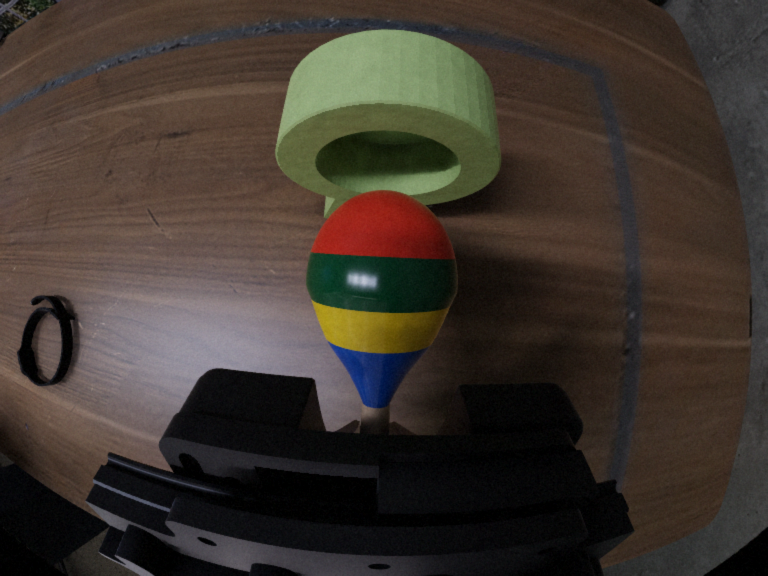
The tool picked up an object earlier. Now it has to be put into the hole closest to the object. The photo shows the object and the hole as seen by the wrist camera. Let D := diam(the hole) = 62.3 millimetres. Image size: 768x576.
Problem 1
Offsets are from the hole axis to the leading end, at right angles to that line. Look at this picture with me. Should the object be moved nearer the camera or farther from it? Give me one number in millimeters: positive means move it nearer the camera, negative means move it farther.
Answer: -9.5 mm
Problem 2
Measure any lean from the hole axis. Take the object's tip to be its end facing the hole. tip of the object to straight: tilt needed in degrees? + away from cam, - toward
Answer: +13°
